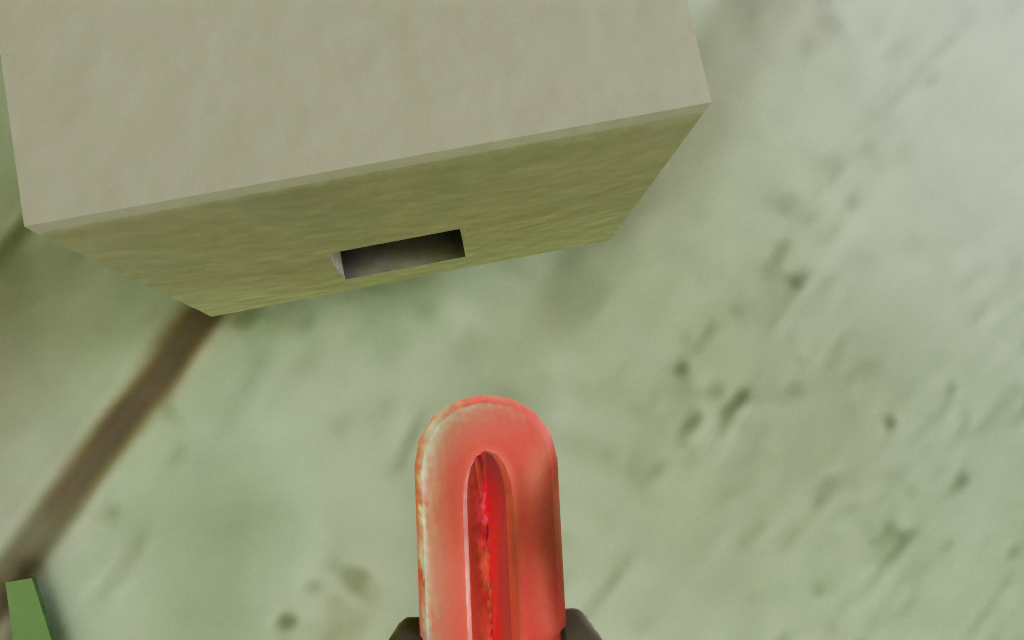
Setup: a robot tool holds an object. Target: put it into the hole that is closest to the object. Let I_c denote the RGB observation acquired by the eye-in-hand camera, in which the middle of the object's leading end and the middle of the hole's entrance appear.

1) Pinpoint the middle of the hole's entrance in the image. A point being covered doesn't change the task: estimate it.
[401, 255]

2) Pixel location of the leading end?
[482, 397]

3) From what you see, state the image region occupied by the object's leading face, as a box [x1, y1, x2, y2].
[442, 392, 524, 400]

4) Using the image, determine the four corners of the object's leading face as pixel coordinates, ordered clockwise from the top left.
[442, 396], [524, 392], [517, 397], [446, 400]

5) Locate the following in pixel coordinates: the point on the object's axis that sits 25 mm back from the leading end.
[490, 597]

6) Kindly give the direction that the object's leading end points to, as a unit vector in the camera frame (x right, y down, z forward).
[-0.05, -0.99, 0.12]

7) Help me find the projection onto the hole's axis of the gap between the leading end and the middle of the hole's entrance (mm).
21.5 mm

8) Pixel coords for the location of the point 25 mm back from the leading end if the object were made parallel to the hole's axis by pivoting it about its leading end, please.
[522, 593]

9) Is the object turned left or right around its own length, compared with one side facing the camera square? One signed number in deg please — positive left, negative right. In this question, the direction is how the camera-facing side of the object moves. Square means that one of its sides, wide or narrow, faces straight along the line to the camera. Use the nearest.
-1

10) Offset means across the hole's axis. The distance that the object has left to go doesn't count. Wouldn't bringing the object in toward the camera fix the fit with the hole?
No

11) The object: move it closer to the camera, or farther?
Farther

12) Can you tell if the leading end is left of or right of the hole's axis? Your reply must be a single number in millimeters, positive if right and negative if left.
6.9

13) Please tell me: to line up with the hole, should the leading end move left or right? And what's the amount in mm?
Left, 6.9 mm

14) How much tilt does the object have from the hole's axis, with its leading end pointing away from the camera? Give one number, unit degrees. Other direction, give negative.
-1
